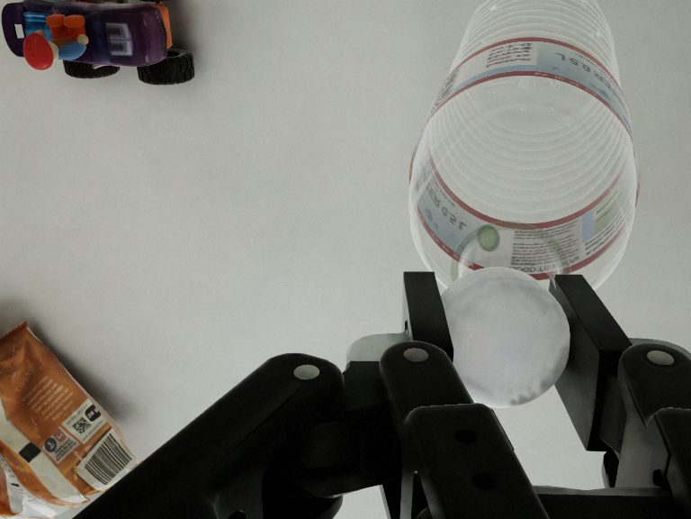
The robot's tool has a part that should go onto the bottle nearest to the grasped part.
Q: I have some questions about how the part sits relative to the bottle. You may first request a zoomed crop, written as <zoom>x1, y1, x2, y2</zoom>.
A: <zoom>400, 230, 600, 430</zoom>
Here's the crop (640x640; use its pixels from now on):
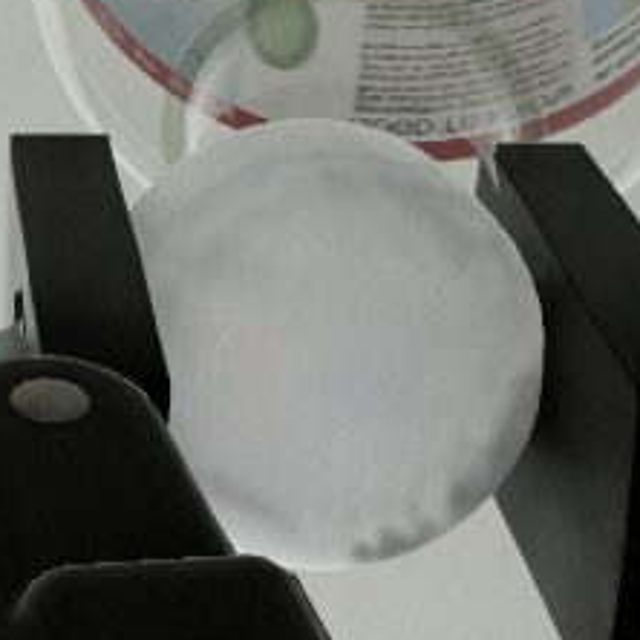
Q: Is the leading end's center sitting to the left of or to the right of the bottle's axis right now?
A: Left
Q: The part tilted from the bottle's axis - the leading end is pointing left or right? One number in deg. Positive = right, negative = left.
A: -12
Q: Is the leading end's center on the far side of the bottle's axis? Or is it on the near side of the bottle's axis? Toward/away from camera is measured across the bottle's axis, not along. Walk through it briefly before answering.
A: Leading end at (301, 322), bottle at (336, 219)
Gap along the axis ≈ 8.2 mm
Pushed straight on, it lands at (313, 255)
Its miss has a component of 39.8 px to the far side
Scale that way ≈ 11.77 px/mm
Offset = 39.8 / 11.77 = 3.4 mm
So: Far side
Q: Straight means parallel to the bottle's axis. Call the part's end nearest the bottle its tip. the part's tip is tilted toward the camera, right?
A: no
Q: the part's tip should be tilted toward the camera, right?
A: yes
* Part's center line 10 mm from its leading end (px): (328, 364)
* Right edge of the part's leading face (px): (508, 349)
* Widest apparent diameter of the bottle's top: 329 px
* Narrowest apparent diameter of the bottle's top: 264 px
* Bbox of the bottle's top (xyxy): [175, 80, 504, 350]
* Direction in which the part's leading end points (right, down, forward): [0.02, -0.17, 0.98]
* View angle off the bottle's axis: 34°
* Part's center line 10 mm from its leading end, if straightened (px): (285, 413)
